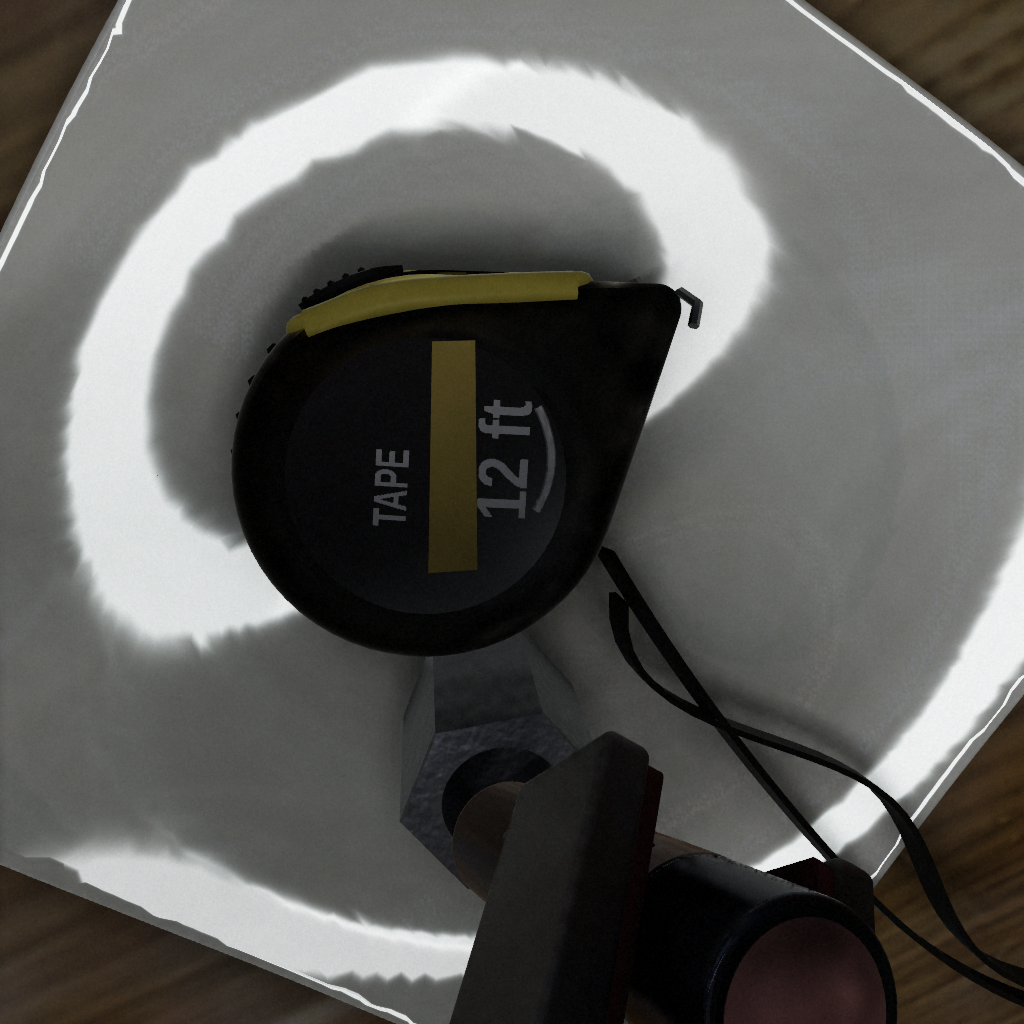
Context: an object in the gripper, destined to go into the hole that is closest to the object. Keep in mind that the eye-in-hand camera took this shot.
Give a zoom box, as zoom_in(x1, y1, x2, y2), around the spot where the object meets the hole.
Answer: zoom_in(330, 604, 750, 1024)
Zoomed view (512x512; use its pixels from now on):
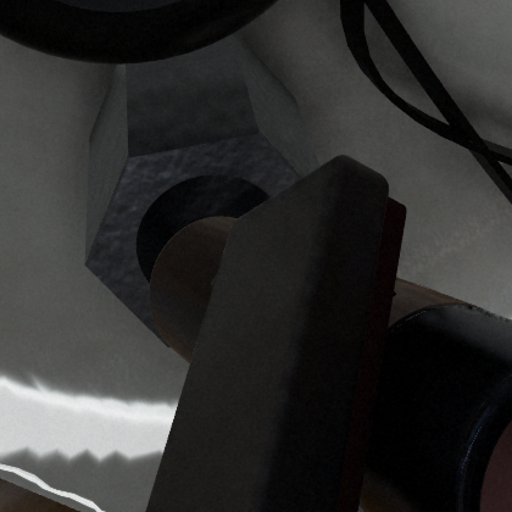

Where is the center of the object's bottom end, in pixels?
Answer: (214, 287)

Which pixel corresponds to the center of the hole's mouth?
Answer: (212, 243)

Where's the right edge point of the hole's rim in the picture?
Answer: (286, 230)

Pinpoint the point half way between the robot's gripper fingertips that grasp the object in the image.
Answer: (441, 281)

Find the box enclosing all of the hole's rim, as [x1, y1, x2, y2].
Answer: [136, 174, 287, 309]

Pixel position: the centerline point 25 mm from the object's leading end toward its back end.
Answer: (286, 329)

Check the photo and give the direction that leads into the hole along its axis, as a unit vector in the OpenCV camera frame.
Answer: [-0.09, -0.26, 0.96]

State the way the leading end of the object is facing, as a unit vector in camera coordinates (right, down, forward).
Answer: [-0.32, 0.14, 0.94]

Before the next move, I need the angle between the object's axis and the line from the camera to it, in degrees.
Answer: 21

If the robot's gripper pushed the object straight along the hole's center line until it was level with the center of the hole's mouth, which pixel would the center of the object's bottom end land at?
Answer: (207, 240)

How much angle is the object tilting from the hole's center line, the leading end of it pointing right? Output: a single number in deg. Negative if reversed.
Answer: -16

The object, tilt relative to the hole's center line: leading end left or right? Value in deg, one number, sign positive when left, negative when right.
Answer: +16

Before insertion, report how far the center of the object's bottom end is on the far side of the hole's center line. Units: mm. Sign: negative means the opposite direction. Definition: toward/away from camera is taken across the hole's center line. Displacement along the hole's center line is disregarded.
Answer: -0.6

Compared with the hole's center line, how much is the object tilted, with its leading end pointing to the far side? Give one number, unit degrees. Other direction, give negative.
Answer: +21

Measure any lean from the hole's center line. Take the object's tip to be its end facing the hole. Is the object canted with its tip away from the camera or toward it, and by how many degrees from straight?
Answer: Tip away from the camera, 21°

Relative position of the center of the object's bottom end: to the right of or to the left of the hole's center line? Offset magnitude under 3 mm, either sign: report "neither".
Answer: neither
